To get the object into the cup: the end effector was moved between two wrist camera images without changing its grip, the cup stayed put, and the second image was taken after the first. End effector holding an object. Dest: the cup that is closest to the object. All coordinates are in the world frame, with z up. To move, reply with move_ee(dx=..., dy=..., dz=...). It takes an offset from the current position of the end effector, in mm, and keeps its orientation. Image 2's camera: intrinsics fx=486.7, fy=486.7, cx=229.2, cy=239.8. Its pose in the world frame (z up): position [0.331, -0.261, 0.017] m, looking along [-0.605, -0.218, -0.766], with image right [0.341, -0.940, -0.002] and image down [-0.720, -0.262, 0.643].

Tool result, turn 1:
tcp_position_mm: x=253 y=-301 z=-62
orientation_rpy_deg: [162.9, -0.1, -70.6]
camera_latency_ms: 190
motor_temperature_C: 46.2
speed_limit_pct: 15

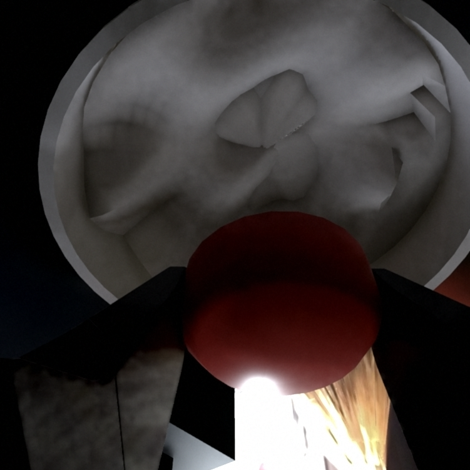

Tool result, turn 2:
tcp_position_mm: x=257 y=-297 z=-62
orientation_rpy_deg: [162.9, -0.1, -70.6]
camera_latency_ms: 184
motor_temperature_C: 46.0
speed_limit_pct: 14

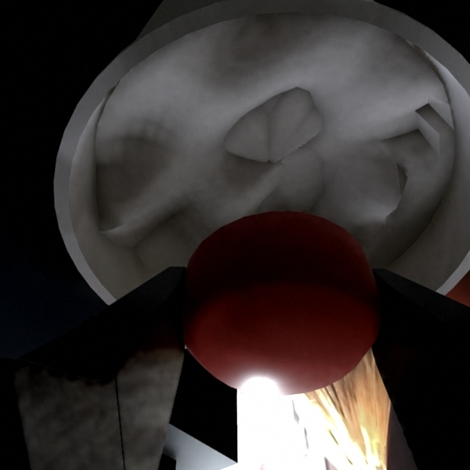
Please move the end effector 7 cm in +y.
move_ee(dx=0, dy=70, dz=0)
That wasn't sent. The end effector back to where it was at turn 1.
move_ee(dx=-4, dy=-4, dz=0)
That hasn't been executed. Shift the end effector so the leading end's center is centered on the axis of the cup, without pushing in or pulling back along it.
move_ee(dx=1, dy=-1, dz=0)
